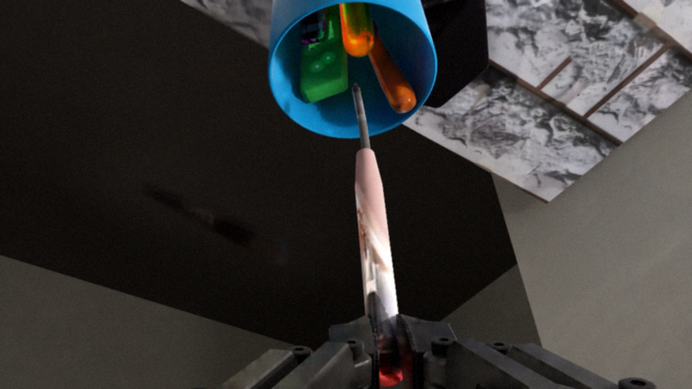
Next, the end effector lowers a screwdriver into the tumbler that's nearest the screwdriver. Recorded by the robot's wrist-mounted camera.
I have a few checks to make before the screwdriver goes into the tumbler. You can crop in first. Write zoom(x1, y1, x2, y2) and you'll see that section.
zoom(270, 0, 530, 260)
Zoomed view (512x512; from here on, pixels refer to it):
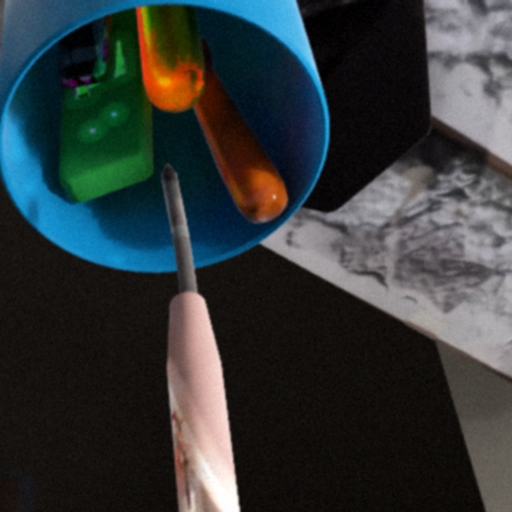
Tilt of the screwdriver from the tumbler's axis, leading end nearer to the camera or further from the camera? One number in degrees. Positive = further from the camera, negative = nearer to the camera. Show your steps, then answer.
If it were straight, the screwdriver would be seen about 37° from end-on
It's seen about 36° from end-on
Its tail end leans 37 - 36 = 1° nearer to the camera, so its leading end points further from the camera
Final answer: 1
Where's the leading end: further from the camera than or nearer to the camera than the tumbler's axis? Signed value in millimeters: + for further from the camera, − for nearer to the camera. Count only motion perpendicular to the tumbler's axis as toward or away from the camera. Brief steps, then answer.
Leading end at [167, 166], tumbler at [162, 148]
Gap along the axis ≈ 2.0 mm
Pushed straight in, it lands at [166, 161]
Its miss has a component of 13.0 px further from the camera
Scale that way ≈ 3.24 px/mm
Offset = 13.0 / 3.24 = 4.0 mm
Final answer: 4.0
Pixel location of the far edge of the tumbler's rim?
[175, 268]
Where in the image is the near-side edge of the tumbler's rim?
[147, 6]
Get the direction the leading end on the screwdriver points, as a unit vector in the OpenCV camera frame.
[-0.05, -0.71, 0.71]
